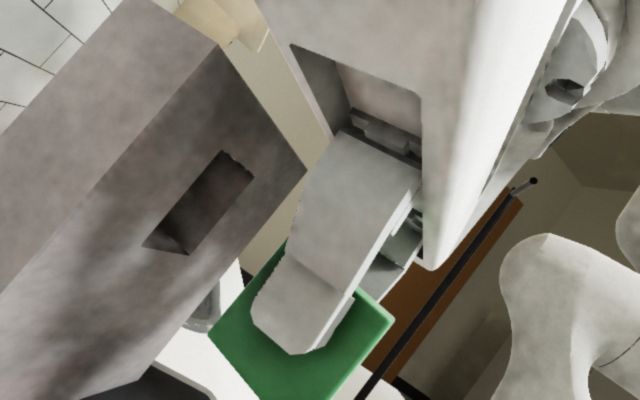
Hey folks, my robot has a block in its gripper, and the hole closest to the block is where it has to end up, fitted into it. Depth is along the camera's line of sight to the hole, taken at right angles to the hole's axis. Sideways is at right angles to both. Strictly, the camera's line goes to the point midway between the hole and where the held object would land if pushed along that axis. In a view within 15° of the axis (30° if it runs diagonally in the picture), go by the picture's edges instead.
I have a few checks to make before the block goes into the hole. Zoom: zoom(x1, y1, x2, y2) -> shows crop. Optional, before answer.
zoom(170, 10, 560, 400)
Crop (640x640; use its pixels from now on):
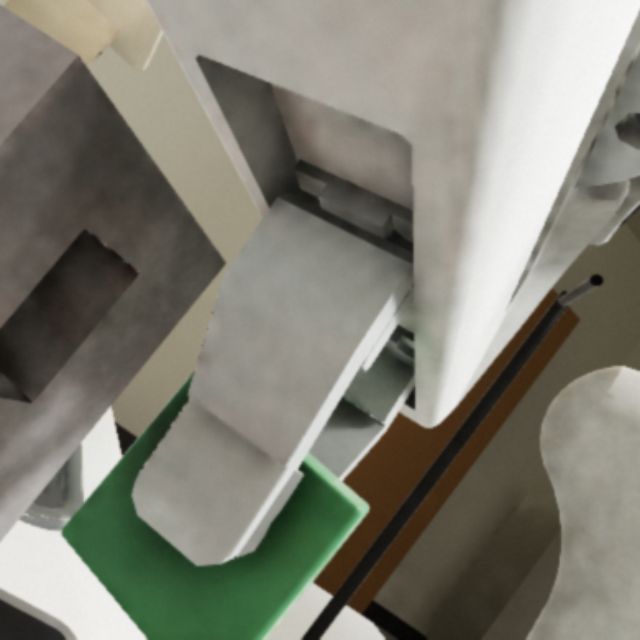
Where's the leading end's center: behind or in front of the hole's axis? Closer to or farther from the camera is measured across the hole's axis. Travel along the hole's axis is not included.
Behind
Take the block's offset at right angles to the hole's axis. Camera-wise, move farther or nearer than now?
Nearer
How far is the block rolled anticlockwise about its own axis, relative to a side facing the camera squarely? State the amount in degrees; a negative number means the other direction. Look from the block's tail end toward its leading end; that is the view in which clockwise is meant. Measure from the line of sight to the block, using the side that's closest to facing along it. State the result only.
13
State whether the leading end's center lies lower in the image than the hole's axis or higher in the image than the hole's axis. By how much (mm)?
Lower, 5.3 mm
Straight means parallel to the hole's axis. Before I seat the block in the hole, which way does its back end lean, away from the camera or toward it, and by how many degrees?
Toward the camera, by 3 degrees.
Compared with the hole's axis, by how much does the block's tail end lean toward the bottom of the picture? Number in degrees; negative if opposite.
2
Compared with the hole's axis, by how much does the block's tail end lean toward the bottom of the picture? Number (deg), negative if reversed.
2
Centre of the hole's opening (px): [56, 323]
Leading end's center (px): [156, 452]
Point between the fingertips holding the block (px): [221, 537]
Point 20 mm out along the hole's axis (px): [121, 382]
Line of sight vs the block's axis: 70°
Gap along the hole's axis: 33.2 mm
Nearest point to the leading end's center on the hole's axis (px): [169, 424]
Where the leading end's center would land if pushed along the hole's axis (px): [48, 351]
